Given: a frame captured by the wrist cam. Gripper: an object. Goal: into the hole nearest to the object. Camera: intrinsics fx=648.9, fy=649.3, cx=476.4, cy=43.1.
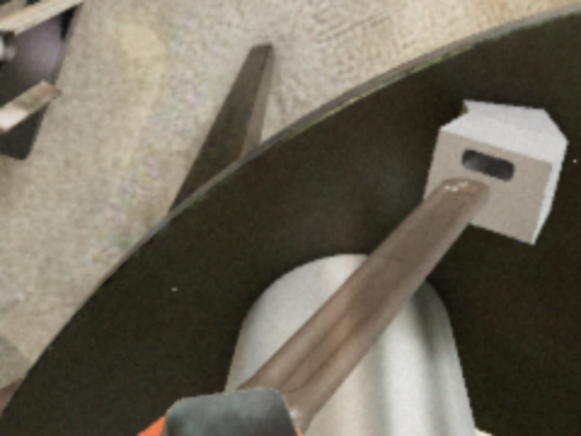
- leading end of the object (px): x=471, y=184
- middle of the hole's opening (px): x=487, y=165
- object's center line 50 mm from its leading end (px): x=437, y=221
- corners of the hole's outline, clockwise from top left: x=464, y=147, x=516, y=163, x=511, y=183, x=459, y=166
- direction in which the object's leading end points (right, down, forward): [0.25, -0.07, 0.97]
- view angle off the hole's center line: 19 deg
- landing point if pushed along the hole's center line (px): x=472, y=183
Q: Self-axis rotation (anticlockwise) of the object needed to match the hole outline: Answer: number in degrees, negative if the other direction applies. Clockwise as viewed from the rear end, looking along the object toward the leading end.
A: -8
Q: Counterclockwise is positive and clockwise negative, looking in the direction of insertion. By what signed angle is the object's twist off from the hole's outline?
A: +8°
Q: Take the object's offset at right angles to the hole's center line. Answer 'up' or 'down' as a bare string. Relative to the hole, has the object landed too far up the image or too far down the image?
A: down
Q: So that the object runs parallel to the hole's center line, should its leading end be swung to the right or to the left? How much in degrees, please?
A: right, 1 deg
